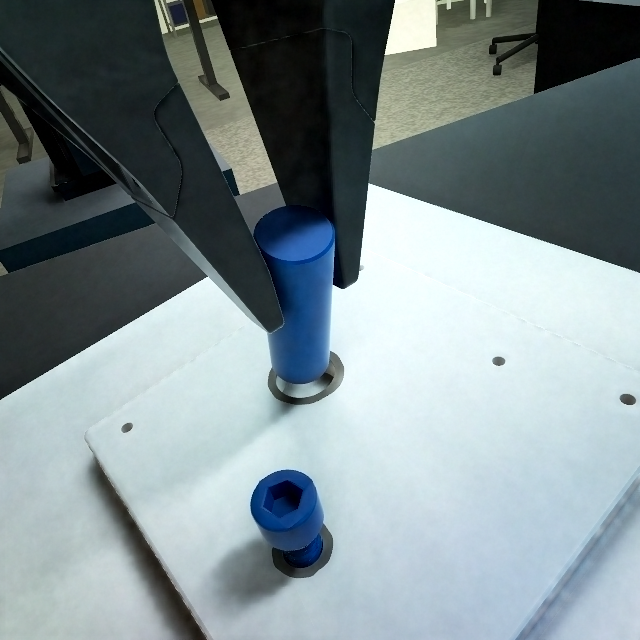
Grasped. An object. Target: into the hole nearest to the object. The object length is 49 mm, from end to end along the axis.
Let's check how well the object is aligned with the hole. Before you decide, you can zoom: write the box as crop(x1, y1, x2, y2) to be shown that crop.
crop(130, 130, 460, 460)
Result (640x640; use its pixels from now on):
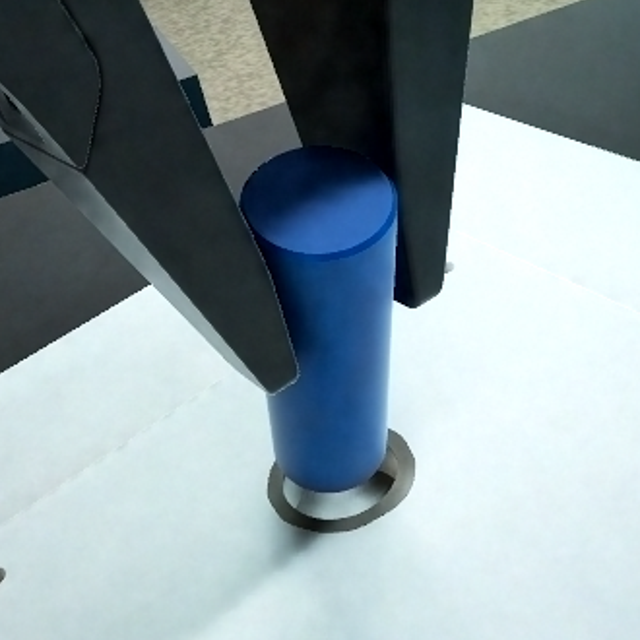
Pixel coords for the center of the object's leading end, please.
(329, 444)
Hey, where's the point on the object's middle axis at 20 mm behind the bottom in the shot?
(325, 364)
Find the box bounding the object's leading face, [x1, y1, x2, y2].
[273, 396, 386, 494]
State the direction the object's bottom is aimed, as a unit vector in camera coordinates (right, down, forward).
[-0.01, 0.56, 0.83]
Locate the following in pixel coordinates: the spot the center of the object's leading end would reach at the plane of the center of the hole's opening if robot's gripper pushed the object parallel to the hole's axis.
(338, 472)
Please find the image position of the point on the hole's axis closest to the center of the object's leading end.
(331, 444)
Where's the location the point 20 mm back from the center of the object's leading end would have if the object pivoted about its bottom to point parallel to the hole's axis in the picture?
(298, 336)
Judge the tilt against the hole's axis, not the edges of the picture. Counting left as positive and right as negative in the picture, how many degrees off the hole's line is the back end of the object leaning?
-7°
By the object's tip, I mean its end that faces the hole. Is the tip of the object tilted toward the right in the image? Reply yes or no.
no
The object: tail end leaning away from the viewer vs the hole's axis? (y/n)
No
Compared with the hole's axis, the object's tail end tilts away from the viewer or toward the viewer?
Toward
